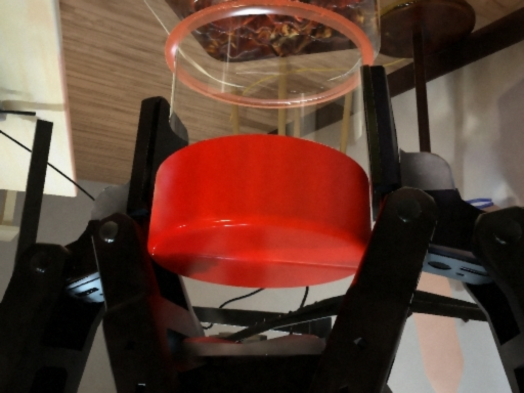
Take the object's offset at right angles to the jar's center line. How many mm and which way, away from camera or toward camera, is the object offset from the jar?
5 mm away from the camera.
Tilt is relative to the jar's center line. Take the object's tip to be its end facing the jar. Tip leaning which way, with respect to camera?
Away from the camera.
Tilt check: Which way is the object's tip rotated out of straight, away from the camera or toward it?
The tip is rotated 13.2° away from the camera.
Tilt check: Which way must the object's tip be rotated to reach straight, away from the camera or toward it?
The tip must be rotated 13.2° toward the camera.
